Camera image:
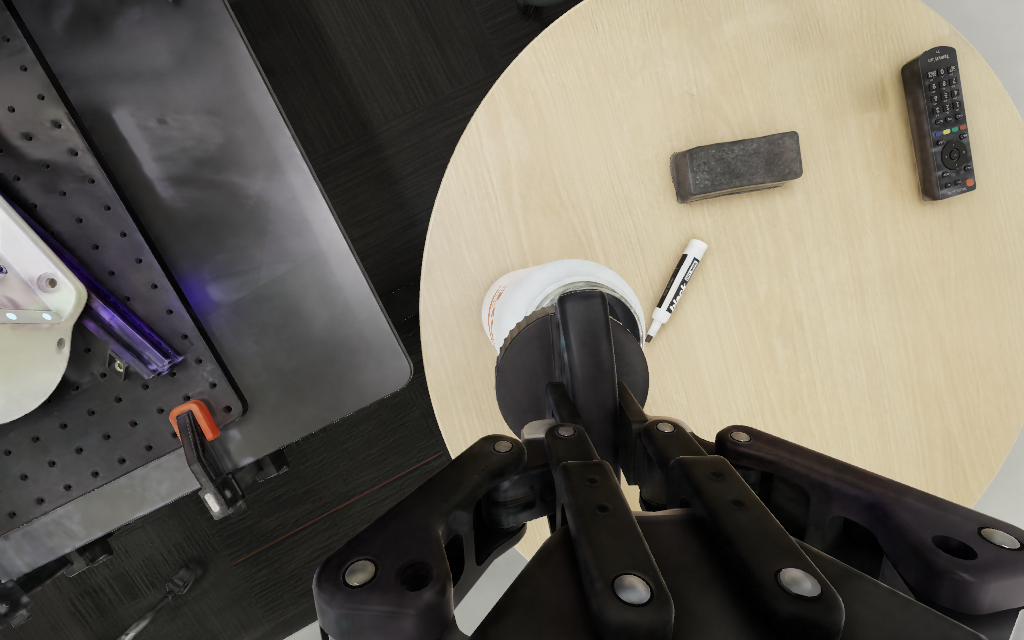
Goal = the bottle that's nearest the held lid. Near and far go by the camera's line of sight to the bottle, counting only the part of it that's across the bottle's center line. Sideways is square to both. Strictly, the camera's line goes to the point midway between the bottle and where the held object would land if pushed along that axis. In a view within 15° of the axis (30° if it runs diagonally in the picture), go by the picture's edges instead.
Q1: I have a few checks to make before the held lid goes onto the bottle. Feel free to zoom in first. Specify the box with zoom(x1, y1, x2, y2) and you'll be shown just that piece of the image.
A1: zoom(430, 220, 740, 530)
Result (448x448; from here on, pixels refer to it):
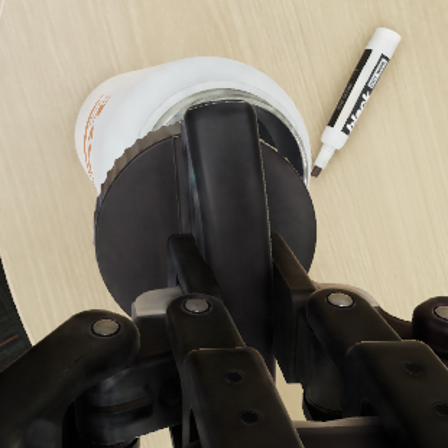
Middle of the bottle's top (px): [233, 176]
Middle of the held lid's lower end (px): [195, 218]
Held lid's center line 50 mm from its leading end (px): [227, 276]
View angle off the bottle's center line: 19°
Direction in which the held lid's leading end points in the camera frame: [-0.04, -0.18, 0.98]
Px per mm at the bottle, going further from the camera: 2.7
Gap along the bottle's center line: 0.0159 m
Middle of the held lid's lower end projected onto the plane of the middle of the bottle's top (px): [184, 210]
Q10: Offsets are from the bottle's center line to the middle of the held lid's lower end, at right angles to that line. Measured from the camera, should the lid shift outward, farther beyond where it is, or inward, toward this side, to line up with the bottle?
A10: Outward
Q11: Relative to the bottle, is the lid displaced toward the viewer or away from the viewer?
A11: Toward the viewer
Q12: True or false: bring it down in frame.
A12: False
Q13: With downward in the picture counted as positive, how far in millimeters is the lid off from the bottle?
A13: +19.4 mm
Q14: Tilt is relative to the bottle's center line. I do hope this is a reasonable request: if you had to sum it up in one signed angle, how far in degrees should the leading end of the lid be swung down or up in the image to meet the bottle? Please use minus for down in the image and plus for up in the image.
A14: -7°
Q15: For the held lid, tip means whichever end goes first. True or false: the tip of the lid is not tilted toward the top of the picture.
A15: False
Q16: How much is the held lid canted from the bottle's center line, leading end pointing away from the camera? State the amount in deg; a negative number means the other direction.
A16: 1
